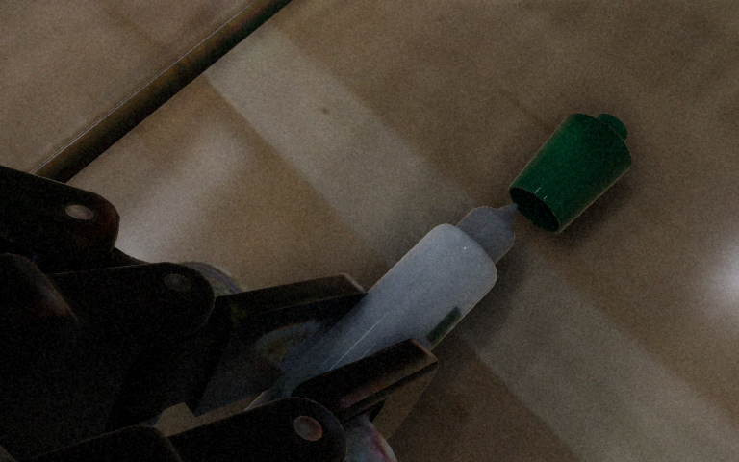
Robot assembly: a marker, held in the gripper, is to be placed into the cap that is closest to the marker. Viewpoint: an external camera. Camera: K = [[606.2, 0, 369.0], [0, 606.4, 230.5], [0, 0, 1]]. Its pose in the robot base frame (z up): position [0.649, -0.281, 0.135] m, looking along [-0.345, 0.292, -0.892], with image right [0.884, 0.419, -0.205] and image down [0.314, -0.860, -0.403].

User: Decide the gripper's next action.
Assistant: Swing the marker's rear end 4° away from the camera, pivoting on its leading end. Shift the marker 4 mm right and 2 mm away from the camera. Then push it straight in.
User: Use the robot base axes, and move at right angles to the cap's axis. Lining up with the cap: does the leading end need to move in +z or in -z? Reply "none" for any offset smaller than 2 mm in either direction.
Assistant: -z
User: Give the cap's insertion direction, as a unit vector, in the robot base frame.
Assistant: [0.35, 0.94, 0.00]
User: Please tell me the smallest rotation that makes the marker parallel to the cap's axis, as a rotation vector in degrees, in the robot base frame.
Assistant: [4, -1, 0]
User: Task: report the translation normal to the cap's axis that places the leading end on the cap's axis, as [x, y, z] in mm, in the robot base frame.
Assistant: [2.7, -1.0, -2.8]
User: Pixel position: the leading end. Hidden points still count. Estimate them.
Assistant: (516, 204)
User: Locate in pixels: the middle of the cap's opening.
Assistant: (533, 209)
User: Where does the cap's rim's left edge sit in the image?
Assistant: (510, 188)
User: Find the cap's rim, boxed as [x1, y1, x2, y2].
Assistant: [509, 187, 559, 231]
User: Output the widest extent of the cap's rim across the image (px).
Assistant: 62 px
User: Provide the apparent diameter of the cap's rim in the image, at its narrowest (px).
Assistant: 22 px
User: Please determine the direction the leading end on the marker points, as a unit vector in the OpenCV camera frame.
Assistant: [0.71, -0.67, 0.21]
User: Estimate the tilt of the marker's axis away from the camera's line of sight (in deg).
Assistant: 66°
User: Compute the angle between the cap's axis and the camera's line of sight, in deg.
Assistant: 69°
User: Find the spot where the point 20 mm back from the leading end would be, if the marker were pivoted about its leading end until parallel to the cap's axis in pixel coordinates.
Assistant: (454, 269)
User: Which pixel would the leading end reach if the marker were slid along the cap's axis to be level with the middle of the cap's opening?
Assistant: (523, 196)
